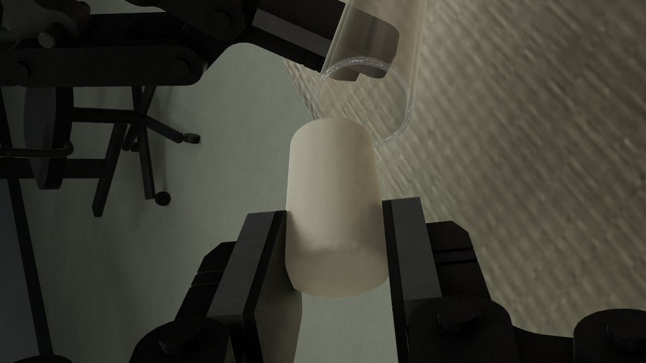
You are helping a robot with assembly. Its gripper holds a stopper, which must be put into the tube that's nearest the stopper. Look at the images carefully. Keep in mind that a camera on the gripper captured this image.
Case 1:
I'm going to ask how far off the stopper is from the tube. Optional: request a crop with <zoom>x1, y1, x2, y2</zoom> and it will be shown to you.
<zoom>180, 30, 480, 330</zoom>
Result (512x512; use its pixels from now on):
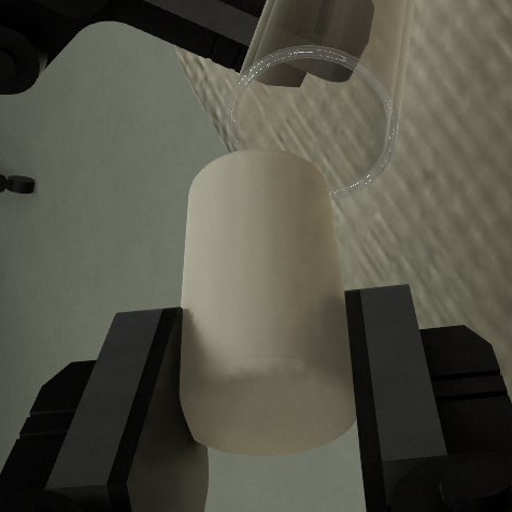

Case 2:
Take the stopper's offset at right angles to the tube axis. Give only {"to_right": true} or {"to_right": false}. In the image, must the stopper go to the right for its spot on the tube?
{"to_right": true}

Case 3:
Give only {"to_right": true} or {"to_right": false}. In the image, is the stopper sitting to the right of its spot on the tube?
{"to_right": false}

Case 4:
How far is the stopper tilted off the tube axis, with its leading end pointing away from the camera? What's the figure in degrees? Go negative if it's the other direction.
-16

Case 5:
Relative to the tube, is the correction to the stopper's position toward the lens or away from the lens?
Toward the lens

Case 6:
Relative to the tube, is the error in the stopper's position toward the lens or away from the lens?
Away from the lens

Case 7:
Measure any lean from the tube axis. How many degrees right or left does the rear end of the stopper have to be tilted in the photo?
14° left.

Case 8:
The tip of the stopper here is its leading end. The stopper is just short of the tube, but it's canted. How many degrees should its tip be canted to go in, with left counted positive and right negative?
-14°

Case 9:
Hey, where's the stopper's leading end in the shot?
(258, 189)

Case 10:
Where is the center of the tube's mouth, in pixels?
(311, 129)

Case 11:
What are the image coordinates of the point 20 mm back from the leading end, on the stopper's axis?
(264, 335)

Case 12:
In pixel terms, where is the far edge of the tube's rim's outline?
(293, 191)

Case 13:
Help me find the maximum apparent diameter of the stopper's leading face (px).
140 px

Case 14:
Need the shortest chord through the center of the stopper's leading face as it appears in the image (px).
88 px

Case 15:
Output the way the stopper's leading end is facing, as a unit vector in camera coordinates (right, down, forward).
[-0.02, -0.81, 0.59]

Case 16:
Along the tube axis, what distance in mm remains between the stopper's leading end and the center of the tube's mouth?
4.4 mm

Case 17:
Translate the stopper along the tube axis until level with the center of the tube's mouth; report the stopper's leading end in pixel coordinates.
(264, 170)
